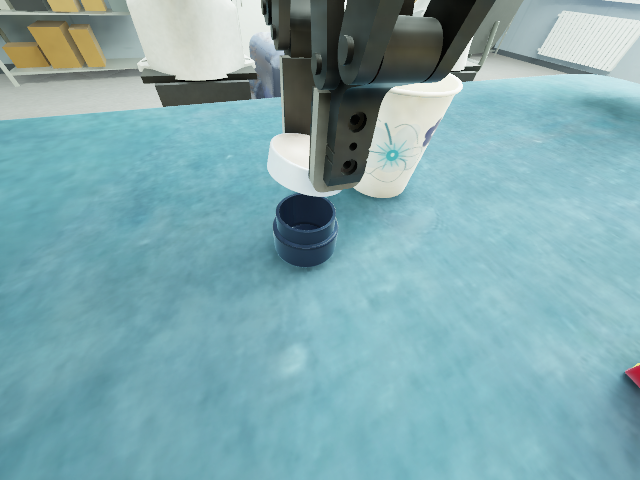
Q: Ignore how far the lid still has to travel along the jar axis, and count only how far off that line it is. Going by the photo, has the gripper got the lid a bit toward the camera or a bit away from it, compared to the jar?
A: A bit toward the camera, 2 mm.
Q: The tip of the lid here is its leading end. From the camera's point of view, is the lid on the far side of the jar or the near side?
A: The near side
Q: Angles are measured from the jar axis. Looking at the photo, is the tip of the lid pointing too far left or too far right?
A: It's pointing too far left.
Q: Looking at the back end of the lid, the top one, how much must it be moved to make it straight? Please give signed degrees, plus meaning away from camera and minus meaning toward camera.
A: -5°
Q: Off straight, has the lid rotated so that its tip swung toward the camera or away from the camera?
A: Toward the camera
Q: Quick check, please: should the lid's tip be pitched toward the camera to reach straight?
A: No
